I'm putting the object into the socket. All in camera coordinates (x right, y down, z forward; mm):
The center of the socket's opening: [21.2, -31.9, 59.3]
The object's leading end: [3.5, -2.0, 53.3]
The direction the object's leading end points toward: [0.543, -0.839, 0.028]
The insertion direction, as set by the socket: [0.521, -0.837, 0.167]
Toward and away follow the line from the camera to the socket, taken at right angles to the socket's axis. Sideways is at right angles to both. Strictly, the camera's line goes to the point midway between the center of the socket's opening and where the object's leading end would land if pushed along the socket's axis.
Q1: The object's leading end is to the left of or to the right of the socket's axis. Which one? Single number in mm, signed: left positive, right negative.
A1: -0.8

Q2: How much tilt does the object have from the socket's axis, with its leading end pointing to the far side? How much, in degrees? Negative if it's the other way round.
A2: -8

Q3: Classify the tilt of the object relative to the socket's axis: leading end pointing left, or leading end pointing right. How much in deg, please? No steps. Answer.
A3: 1° right
